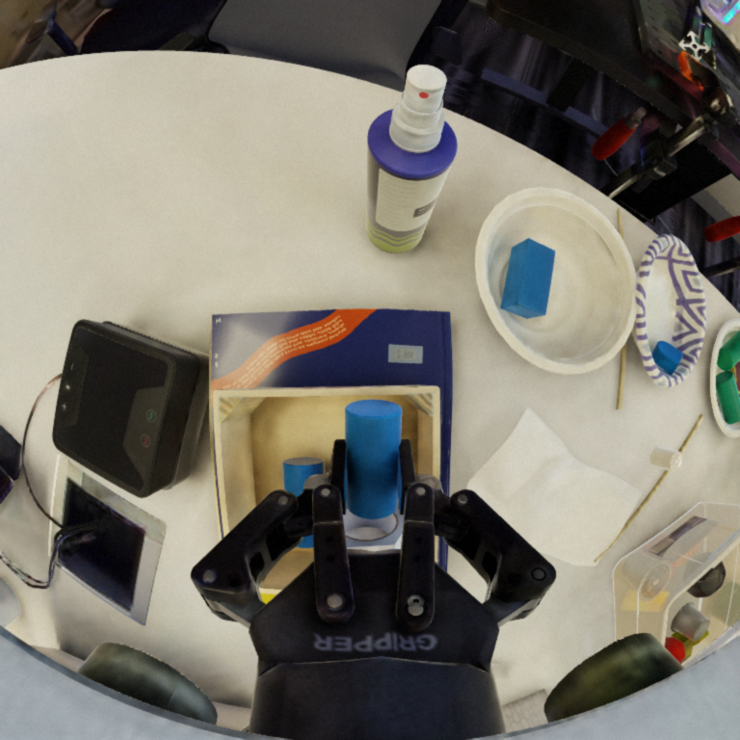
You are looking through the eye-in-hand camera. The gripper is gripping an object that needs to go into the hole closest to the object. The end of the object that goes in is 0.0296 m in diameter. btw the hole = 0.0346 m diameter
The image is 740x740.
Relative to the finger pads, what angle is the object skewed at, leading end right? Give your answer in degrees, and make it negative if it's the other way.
-0.1

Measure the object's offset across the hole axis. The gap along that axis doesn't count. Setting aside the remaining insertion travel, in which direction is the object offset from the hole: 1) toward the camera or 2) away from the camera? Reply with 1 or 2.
2

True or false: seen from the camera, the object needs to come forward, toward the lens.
True

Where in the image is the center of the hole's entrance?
(366, 521)

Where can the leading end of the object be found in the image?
(372, 505)

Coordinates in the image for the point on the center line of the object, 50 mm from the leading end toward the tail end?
(373, 425)

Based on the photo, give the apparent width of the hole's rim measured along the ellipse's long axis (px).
60 px

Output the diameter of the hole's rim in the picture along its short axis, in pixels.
35 px

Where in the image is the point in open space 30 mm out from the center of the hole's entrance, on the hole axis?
(365, 477)

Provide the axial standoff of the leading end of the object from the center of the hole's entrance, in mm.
8.7 mm

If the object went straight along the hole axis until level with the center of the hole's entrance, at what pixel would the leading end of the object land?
(372, 517)

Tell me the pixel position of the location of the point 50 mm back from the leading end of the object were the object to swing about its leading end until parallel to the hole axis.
(372, 425)

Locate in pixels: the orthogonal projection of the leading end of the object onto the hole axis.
(366, 509)
